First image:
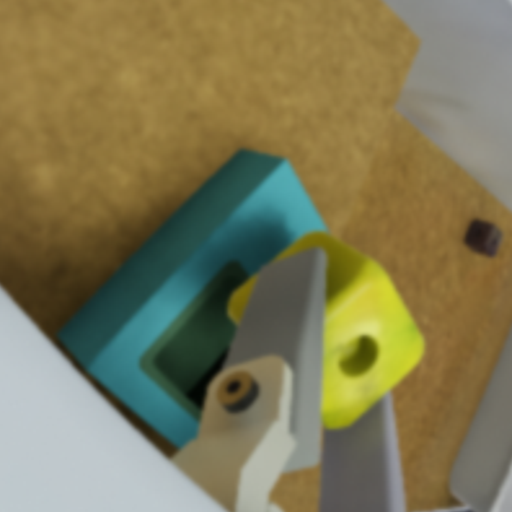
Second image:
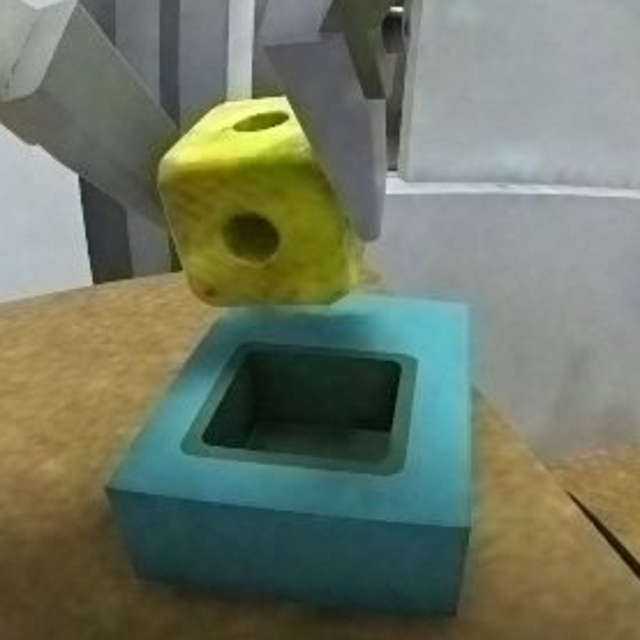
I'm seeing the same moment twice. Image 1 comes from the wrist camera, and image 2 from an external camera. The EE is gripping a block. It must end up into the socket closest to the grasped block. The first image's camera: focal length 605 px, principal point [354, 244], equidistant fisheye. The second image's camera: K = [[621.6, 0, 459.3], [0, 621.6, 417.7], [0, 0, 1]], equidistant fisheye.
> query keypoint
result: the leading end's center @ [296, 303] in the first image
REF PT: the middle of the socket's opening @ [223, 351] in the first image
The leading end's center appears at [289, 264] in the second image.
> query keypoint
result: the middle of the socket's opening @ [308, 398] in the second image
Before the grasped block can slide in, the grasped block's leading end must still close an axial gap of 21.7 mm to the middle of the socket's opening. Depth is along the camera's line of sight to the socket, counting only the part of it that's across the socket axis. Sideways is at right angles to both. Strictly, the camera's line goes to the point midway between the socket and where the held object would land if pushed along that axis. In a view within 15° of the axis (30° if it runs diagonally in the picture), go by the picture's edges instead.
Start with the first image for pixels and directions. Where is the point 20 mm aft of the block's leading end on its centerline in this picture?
[328, 330]
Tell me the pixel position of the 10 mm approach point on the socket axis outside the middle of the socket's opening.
[240, 362]
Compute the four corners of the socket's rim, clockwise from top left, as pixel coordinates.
[232, 271], [286, 341], [216, 424], [149, 361]
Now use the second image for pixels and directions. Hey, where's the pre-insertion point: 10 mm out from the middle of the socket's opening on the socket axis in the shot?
[307, 359]
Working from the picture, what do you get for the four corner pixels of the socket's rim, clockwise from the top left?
[250, 348], [403, 361], [386, 463], [197, 444]
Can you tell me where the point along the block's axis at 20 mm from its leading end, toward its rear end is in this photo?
[274, 190]
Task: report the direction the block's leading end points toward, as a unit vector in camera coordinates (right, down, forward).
[0.01, 0.68, 0.74]
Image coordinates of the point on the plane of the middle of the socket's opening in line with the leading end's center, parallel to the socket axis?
[291, 344]
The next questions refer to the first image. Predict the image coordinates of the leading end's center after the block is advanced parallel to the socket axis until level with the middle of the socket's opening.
[254, 283]
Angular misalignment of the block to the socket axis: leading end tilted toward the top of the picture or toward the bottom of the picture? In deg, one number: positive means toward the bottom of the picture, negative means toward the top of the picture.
-10
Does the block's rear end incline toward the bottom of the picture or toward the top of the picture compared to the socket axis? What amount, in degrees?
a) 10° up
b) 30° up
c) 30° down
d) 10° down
d
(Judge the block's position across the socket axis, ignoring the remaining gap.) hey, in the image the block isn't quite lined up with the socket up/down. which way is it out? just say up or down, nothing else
up
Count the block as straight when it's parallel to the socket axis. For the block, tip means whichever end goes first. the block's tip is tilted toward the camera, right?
no
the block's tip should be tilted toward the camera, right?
yes
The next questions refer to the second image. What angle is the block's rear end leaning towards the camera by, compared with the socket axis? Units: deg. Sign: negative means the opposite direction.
10
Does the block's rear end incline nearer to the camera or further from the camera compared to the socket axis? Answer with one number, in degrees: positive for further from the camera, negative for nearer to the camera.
-10
